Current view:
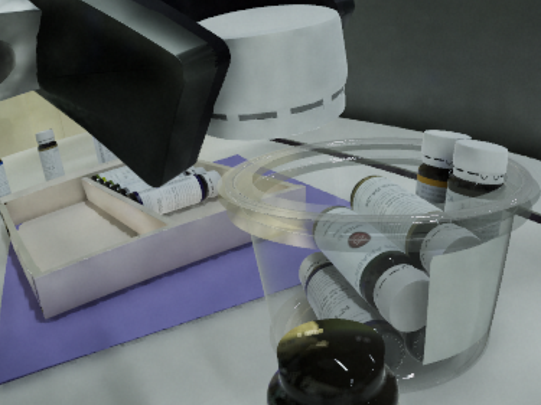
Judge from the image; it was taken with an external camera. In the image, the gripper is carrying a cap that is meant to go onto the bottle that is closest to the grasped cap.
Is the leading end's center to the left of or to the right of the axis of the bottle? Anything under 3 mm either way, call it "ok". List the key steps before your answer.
Leading end at [270, 111], bottle at [330, 346]
Gap along the axis ≈ 38.7 mm
Pushed straight on, it lands at [296, 342]
Its miss has a component of 33.7 px to the left
Scale that way ≈ 5.9 px/mm
Offset = 33.7 / 5.9 = 5.7 mm
So: Left
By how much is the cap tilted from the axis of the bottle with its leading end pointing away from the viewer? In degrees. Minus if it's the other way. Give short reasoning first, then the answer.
If it were straight, the cap would be seen about 83° from end-on
It's seen about 70° from end-on
Its upper end leans 83 - 70 = 13° toward the viewer, so its leading end points away from the viewer
So: 13
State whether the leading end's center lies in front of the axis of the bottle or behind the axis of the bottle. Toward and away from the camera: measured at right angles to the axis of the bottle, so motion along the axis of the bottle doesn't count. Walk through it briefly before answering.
Leading end at [270, 111], bottle at [330, 346]
Gap along the axis ≈ 38.7 mm
Pushed straight on, it lands at [296, 342]
Its miss has a component of 6.7 px away from the viewer
Scale that way ≈ 3.3 px/mm
Offset = 6.7 / 3.3 = 2.0 mm
So: Behind
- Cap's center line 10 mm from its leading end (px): [260, 43]
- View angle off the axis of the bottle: 56°
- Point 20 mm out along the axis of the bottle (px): [323, 234]
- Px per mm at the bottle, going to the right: 6.0
